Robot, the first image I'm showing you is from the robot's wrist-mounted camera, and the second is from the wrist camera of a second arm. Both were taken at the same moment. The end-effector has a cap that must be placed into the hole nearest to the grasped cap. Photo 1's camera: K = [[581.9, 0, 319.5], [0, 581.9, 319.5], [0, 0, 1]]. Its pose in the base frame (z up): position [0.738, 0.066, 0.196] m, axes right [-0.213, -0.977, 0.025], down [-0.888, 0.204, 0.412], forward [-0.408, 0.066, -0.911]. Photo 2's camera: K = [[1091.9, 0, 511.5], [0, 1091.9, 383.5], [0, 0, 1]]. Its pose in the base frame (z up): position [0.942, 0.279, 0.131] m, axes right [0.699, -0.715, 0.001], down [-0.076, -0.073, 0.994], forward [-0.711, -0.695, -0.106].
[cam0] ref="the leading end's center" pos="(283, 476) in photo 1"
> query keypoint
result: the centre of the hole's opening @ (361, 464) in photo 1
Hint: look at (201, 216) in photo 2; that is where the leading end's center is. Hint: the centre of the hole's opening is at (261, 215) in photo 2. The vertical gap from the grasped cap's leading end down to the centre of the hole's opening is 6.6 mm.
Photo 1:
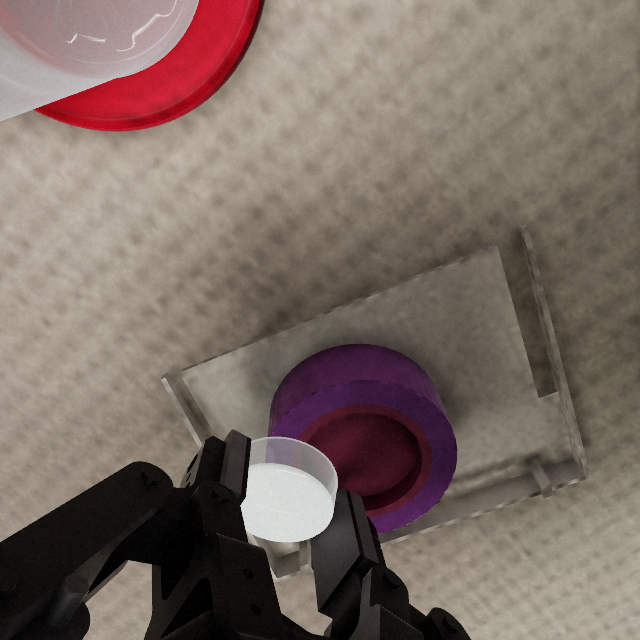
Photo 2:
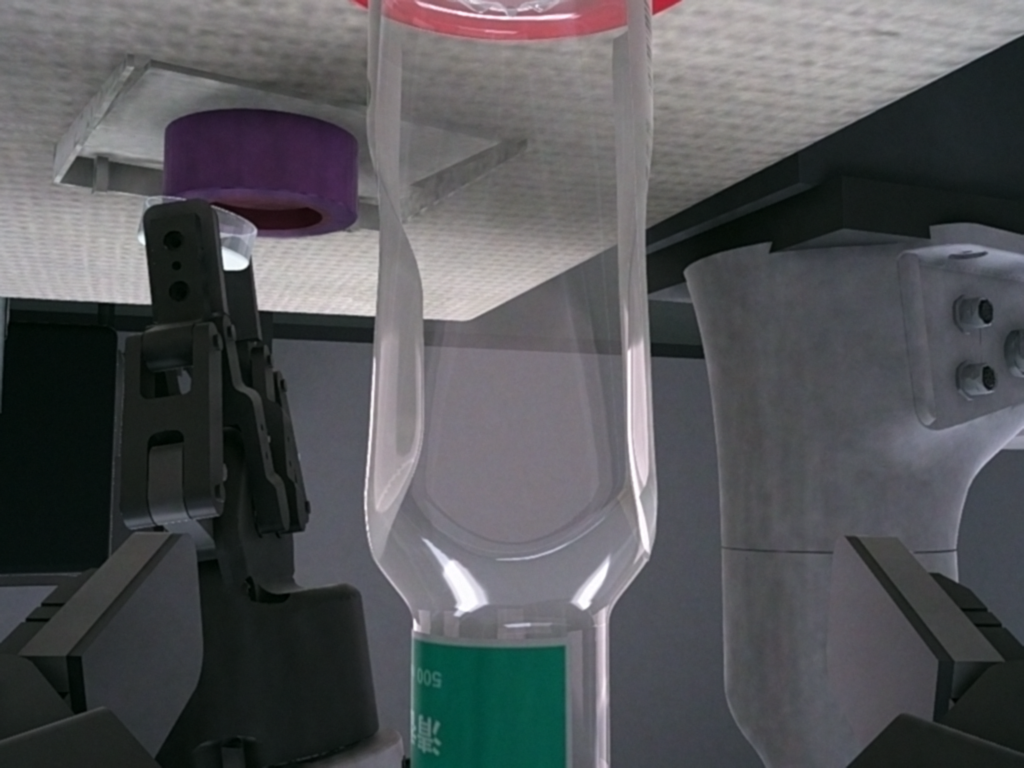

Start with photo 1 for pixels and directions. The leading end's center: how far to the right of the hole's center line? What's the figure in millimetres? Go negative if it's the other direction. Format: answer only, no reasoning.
-27
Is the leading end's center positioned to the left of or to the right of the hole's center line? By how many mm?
27 mm left
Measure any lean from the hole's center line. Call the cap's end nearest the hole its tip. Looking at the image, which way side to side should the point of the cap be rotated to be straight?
Left
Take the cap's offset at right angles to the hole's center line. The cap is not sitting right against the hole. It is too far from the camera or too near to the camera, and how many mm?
Too near to the camera, by 1 mm.
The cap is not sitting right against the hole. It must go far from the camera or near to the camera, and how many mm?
Far from the camera, by 1 mm.
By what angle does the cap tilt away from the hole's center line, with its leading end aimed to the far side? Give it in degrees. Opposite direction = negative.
-8
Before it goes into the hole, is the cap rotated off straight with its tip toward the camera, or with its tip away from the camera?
It's rotated with its tip toward the camera.
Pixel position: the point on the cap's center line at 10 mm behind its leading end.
(278, 500)
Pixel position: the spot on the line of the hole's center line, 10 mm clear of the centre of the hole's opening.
(364, 482)
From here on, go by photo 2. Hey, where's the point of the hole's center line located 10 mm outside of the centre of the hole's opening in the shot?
(261, 242)
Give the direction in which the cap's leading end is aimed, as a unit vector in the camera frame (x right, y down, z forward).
[0.19, -0.97, 0.15]
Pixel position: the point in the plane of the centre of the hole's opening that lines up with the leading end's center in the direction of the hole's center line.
(202, 197)
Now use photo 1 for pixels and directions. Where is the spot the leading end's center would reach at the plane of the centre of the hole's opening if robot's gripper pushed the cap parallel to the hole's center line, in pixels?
(284, 464)
